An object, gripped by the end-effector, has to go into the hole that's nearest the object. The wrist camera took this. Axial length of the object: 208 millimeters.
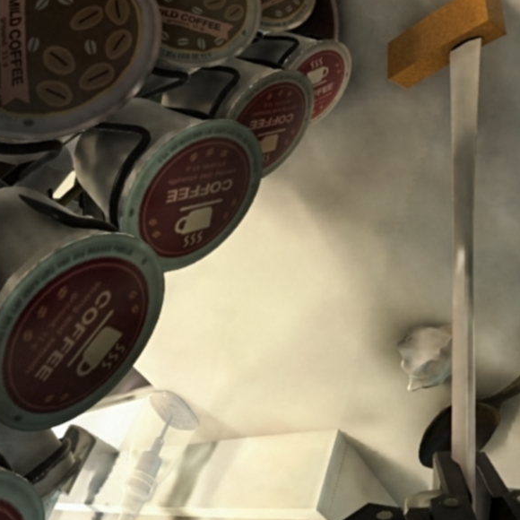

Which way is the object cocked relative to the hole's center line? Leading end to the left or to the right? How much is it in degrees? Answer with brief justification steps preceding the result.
Leading end at [464, 44]
50 mm back along its center line: [470, 138]
If it were straight, that would be at [472, 138]
The difference has a component of 1.5 px to the left
At about 2.78 px/mm, that's 1.5 / 2.78 = 0.5 mm
Its rear end leans asin(0.5 / 50) = 1° that way, so its leading end points to the right
Answer: right, 1°
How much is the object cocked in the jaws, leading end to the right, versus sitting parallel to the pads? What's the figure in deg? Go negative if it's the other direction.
2
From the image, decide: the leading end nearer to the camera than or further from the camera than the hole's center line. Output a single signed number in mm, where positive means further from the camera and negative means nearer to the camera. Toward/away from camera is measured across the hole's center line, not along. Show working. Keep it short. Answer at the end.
Leading end at [464, 44], hole at [464, 44]
Gap along the axis ≈ 1.4 mm
Pushed straight in, it lands at [464, 41]
Its miss has a component of 2.5 px nearer to the camera
Scale that way ≈ 1.54 px/mm
Offset = 2.5 / 1.54 = 1.6 mm
Answer: -1.6
